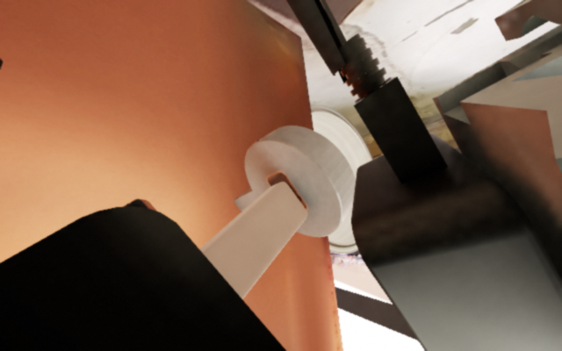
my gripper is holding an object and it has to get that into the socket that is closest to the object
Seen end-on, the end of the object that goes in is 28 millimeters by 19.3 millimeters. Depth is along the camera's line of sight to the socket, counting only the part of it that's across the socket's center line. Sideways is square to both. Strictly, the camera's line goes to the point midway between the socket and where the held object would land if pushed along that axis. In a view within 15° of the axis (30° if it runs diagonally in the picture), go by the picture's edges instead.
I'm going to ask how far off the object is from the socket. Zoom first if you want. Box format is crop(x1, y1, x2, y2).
crop(230, 140, 380, 290)
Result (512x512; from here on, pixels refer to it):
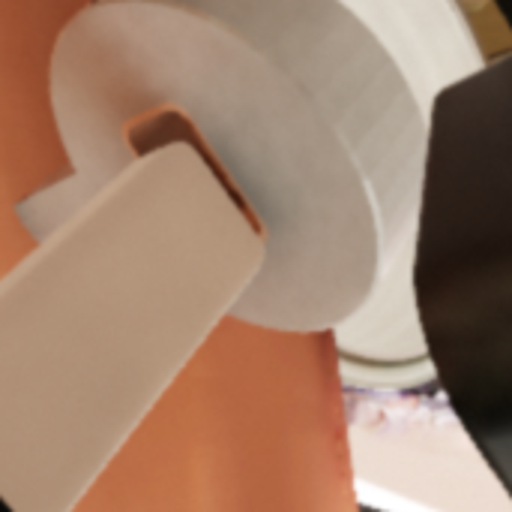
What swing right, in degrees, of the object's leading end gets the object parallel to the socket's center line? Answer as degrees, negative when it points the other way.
0
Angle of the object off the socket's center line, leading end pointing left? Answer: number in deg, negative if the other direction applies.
0
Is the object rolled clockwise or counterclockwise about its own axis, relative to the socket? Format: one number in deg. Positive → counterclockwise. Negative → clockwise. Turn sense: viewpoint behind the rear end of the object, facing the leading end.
2
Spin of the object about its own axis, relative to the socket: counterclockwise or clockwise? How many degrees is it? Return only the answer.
2 degrees counterclockwise
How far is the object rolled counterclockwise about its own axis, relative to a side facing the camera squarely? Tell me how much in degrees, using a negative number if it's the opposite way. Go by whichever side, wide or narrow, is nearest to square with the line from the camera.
-18
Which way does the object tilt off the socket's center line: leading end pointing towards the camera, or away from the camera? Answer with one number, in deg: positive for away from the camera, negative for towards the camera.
1
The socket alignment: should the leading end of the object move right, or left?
left
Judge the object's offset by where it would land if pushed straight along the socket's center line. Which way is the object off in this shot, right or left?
It's off to the right.
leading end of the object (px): (205, 200)
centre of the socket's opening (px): (191, 181)
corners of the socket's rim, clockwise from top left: (120, 131), (179, 105), (269, 236), (201, 246)
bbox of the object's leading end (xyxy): [142, 134, 274, 259]
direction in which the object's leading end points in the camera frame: [0.60, -0.53, 0.60]
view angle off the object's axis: 56 degrees
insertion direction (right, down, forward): [0.61, -0.53, 0.59]
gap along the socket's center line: 2.1 mm
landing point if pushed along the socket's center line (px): (212, 194)
